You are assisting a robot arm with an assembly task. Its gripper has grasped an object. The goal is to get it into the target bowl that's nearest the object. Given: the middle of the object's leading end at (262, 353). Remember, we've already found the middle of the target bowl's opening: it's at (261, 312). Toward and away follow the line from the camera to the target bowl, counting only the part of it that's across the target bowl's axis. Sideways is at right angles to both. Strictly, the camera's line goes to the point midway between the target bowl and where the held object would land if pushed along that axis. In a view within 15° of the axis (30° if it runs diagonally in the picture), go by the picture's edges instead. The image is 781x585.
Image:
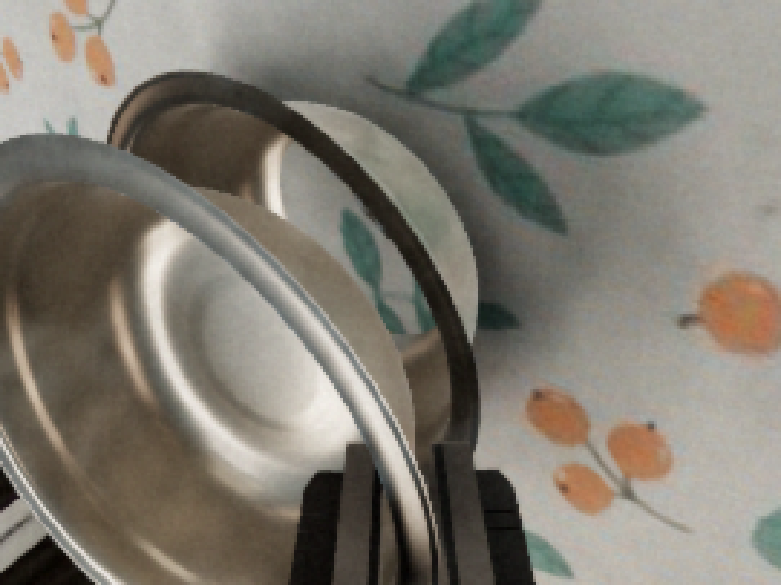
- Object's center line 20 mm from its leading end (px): (209, 396)
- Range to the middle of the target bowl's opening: 20.4 cm
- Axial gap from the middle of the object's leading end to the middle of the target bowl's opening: 14.4 mm
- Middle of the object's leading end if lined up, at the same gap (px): (222, 342)
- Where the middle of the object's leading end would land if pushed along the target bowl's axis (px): (301, 321)

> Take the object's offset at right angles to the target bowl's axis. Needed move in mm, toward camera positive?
-13.2 mm

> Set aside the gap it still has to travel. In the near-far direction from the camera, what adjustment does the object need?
Move it farther from the camera.

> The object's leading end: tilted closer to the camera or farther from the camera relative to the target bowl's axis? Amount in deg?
13° farther
